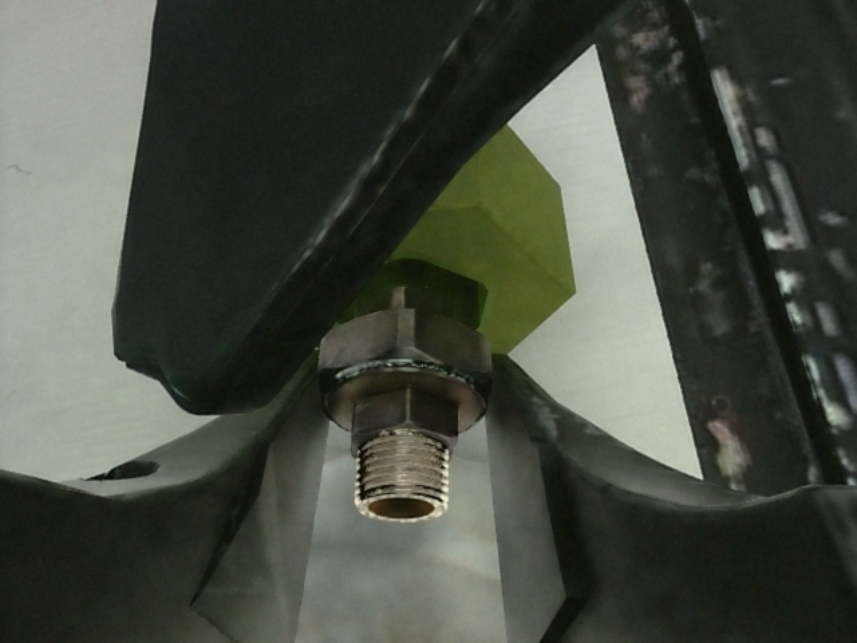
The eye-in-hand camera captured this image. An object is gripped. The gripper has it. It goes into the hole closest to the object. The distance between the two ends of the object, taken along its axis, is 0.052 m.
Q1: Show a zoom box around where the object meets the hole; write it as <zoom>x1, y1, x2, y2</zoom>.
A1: <zoom>160, 163, 640, 643</zoom>
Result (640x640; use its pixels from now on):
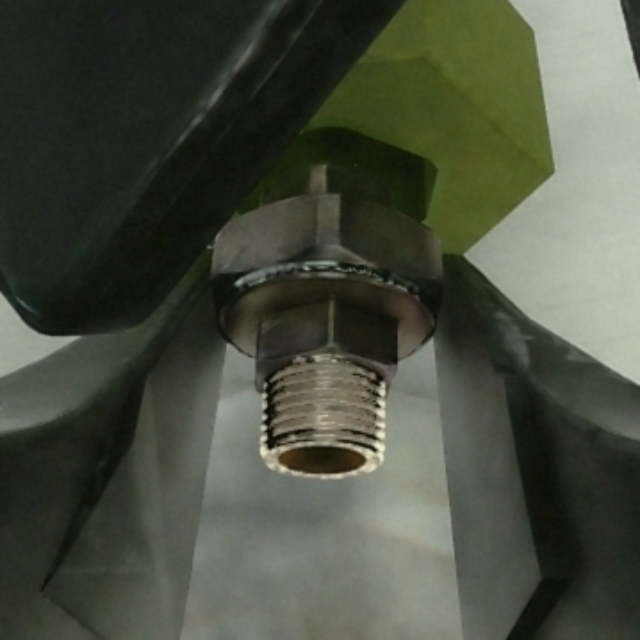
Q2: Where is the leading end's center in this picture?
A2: (330, 200)
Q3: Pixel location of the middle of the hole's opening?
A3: (332, 192)
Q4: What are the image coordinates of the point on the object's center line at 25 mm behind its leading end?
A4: (326, 312)
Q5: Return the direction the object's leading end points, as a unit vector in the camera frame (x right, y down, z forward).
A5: [0.00, -0.80, 0.60]
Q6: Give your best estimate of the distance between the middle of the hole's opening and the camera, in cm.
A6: 15.4 cm
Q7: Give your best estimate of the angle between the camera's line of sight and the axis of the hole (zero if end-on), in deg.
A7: 58
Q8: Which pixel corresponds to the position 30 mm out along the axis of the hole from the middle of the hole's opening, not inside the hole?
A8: (329, 329)
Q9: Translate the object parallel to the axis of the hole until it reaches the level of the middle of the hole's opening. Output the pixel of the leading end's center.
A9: (330, 182)
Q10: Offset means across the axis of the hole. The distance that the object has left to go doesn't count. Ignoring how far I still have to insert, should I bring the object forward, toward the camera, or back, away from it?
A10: I should bring it back.
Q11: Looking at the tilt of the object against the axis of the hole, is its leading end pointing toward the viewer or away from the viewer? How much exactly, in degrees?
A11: 6° away
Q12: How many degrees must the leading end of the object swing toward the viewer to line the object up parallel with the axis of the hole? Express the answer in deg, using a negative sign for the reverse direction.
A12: +6
